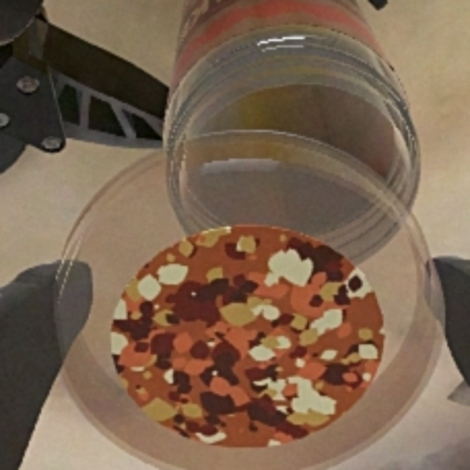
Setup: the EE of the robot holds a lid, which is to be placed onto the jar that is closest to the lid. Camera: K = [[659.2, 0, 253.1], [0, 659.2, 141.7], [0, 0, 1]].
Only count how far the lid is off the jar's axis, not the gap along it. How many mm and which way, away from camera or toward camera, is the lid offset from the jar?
4.1 mm toward the camera.

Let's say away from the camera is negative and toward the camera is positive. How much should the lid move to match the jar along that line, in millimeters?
-4.1 mm

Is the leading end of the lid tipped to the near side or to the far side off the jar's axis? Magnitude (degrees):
Far side, 8°

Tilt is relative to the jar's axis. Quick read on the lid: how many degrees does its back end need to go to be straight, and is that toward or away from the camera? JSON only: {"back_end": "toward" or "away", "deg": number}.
{"back_end": "away", "deg": 8}

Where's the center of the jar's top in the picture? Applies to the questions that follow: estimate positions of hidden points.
(295, 190)

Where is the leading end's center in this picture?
(246, 299)

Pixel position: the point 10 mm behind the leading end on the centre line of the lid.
(248, 336)

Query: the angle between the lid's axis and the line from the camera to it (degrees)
36°

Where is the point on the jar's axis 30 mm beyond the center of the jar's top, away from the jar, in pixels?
(310, 279)

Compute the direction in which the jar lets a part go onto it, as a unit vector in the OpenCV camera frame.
[-0.04, -0.50, 0.86]

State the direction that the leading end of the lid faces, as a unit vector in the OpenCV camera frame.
[-0.03, -0.38, 0.92]

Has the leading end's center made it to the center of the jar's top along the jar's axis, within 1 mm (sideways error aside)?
No

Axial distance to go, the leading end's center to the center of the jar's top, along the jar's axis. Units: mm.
38.1 mm

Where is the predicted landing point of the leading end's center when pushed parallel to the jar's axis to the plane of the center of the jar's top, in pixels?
(241, 181)
